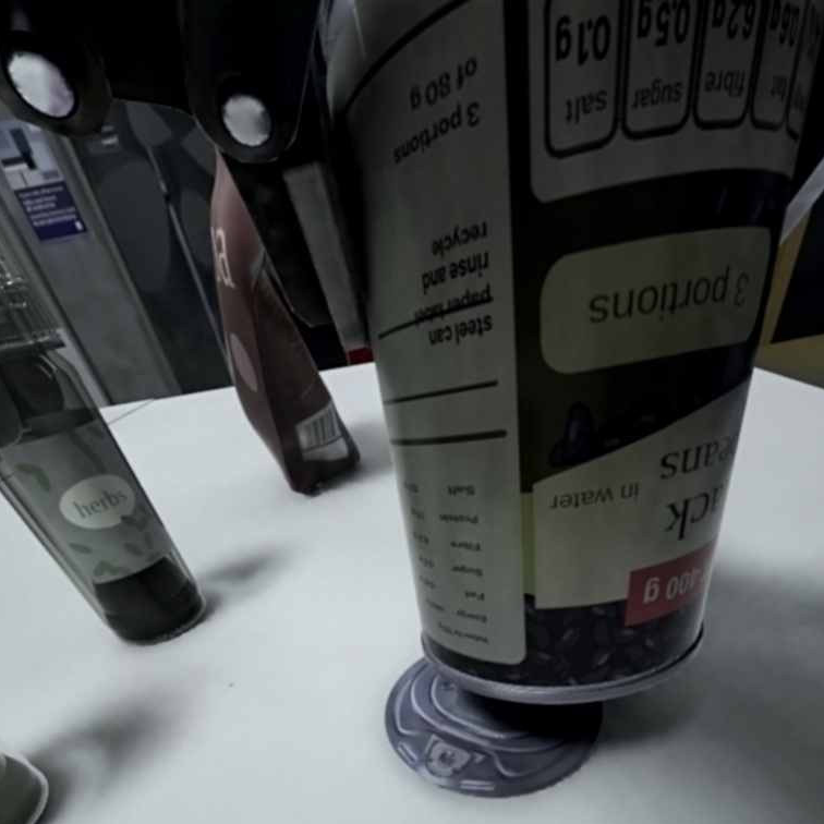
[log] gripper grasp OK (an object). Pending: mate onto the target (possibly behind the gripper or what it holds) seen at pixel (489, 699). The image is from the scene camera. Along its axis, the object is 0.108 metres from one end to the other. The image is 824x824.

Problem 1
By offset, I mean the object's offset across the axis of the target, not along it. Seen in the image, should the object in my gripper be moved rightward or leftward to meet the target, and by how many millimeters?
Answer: Leftward, 18.2 mm
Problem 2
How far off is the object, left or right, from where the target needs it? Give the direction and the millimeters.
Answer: 18.2 mm right
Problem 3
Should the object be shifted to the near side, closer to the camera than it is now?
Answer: Yes
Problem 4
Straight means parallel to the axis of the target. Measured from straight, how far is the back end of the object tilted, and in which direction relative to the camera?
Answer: 9.8°, away from the camera
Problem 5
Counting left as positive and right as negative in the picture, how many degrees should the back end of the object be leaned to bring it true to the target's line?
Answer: -2.2°
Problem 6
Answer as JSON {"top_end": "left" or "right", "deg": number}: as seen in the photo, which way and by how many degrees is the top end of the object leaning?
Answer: {"top_end": "left", "deg": 2.2}
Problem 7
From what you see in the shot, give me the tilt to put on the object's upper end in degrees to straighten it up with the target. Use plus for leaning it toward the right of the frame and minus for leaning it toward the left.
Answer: 2.2°
